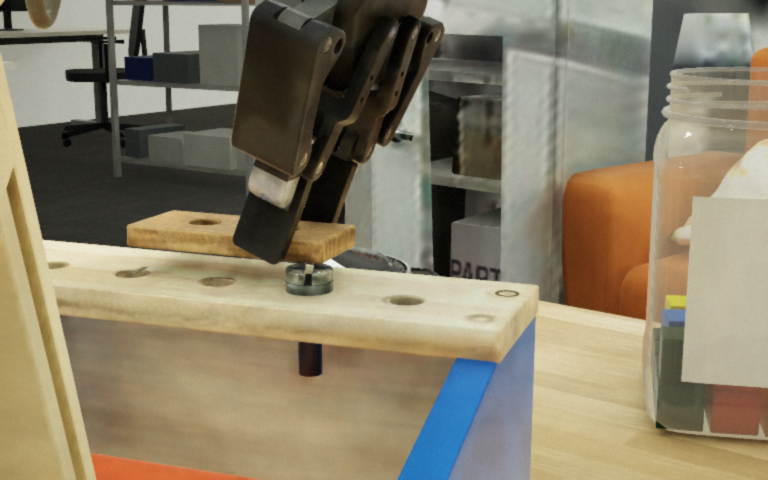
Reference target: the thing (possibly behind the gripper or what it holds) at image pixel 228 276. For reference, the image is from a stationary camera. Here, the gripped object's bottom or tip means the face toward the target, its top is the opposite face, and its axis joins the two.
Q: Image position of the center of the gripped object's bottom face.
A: (242, 246)
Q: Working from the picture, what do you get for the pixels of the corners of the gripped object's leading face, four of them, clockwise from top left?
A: (125, 246), (172, 229), (357, 245), (321, 265)
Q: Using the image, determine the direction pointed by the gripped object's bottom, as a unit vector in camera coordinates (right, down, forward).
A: [-0.02, 0.98, 0.20]
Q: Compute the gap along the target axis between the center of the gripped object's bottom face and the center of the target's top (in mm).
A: 10.6 mm
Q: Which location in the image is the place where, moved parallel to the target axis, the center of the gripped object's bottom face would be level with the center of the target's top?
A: (242, 270)
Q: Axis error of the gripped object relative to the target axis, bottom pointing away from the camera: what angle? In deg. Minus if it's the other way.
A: -1
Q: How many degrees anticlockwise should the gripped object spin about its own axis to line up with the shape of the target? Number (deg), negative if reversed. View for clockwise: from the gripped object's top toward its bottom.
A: -1
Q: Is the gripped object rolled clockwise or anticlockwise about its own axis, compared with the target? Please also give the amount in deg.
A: anticlockwise, 1°
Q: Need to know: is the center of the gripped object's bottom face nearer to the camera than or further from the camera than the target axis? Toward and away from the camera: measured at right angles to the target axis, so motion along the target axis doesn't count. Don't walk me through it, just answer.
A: further
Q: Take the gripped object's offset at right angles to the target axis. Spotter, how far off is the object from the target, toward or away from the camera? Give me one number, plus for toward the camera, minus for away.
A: -10.4 mm
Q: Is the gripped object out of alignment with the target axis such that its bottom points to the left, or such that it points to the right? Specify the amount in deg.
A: left, 1°
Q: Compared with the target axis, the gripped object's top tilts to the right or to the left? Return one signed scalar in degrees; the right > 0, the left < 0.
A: 1
